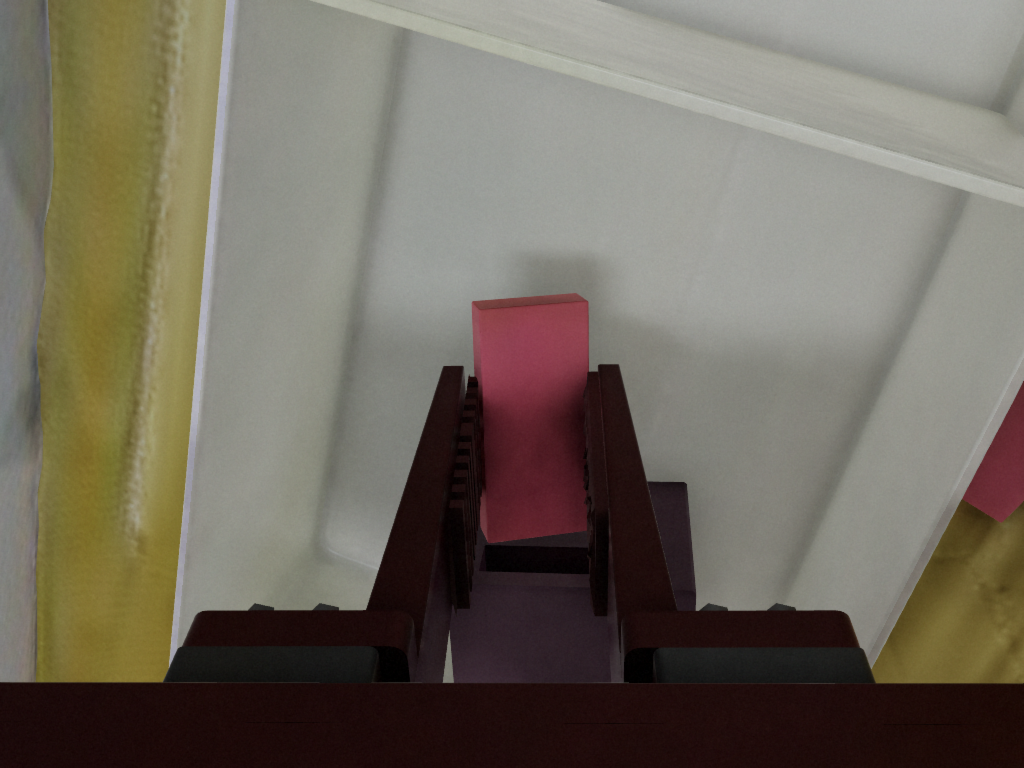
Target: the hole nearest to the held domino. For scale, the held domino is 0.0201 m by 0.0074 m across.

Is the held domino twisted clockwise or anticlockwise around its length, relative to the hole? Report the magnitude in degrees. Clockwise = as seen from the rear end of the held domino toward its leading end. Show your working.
Across its leading end, its midline runs from (484, 535) to (584, 523)
Matched to the hole, that would run from (483, 528) to (586, 530)
So it's rolled about 20° anticlockwise
Answer: Anticlockwise, 20°

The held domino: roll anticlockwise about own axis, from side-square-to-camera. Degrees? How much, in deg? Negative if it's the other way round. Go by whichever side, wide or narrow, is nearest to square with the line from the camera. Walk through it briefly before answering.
Across its leading end, its midline runs from (484, 535) to (584, 523)
Square to the camera, that would run from (483, 530) to (586, 528)
So it's rolled about 14° anticlockwise
Answer: 14

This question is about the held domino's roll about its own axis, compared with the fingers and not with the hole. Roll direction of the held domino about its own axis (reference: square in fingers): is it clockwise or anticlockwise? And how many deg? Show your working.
Across its leading end, its midline runs from (484, 535) to (584, 523)
Square in the fingers, that would run from (483, 529) to (587, 529)
So it's rolled about 16° anticlockwise
Answer: Anticlockwise, 16°

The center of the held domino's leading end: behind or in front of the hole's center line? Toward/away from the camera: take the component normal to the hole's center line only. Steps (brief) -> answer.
Leading end at (534, 529), hole at (536, 559)
Gap along the axis ≈ 8.9 mm
Pushed straight in, it lands at (536, 567)
Its miss has a component of 8.6 px toward the viewer
Scale that way ≈ 2.9 px/mm
Offset = 8.6 / 2.9 = 3.0 mm
Answer: In front

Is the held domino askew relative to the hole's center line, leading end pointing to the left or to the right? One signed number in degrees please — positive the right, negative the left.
-1

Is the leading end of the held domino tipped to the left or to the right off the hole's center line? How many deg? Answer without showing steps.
Left, 1°

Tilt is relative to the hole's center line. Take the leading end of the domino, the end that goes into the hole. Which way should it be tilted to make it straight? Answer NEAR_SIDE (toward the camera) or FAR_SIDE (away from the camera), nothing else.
FAR_SIDE

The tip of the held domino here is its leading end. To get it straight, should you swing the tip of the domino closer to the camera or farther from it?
farther
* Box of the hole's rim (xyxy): [478, 544, 592, 574]
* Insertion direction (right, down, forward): [0.04, 0.91, 0.41]
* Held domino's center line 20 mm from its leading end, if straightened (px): (531, 437)
